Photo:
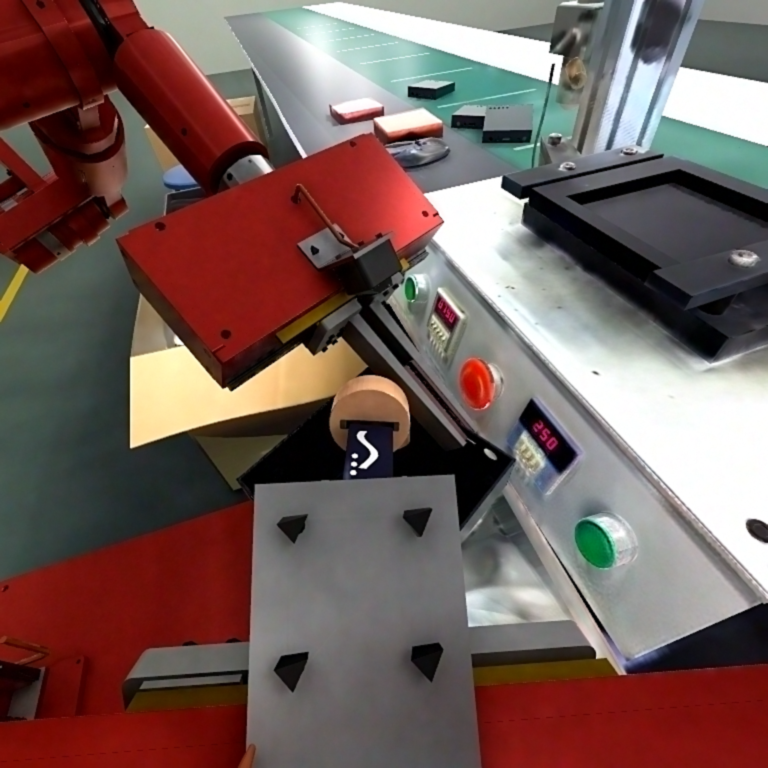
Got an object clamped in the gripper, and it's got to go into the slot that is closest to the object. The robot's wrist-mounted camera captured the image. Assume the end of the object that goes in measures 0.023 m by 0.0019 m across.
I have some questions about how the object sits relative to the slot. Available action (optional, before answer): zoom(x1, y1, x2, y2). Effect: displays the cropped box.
zoom(320, 390, 420, 490)
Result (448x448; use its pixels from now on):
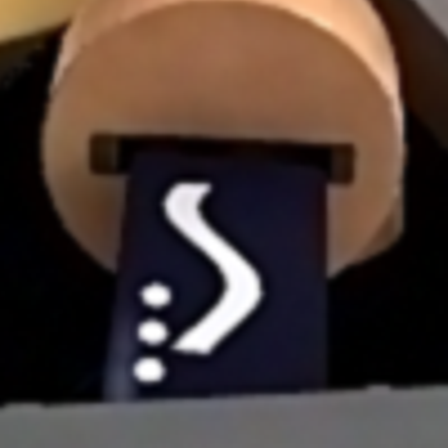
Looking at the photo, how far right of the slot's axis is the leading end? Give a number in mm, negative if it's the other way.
0.8
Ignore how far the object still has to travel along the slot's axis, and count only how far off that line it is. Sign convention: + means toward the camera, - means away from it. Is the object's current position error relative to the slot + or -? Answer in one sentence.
The error is +.
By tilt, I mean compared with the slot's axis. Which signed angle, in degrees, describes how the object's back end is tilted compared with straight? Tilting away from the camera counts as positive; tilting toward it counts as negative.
+13°
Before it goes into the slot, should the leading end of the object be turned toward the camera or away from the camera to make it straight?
away
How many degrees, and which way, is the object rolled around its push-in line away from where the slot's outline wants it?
4° clockwise.
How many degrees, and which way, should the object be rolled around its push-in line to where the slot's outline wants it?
4° counterclockwise.
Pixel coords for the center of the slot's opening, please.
(222, 158)
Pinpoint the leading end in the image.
(228, 162)
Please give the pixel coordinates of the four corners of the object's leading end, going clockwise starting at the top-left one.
(131, 147), (327, 166), (325, 176), (130, 158)
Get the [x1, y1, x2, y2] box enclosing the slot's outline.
[112, 135, 333, 181]
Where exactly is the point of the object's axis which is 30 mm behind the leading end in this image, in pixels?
(218, 366)
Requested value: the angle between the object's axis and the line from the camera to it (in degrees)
45°
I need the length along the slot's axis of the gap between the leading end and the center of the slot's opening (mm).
3.7 mm
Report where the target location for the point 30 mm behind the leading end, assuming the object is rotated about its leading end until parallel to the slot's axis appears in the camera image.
(218, 316)
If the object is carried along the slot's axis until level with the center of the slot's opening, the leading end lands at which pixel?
(230, 146)
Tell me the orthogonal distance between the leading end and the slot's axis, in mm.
2.0 mm
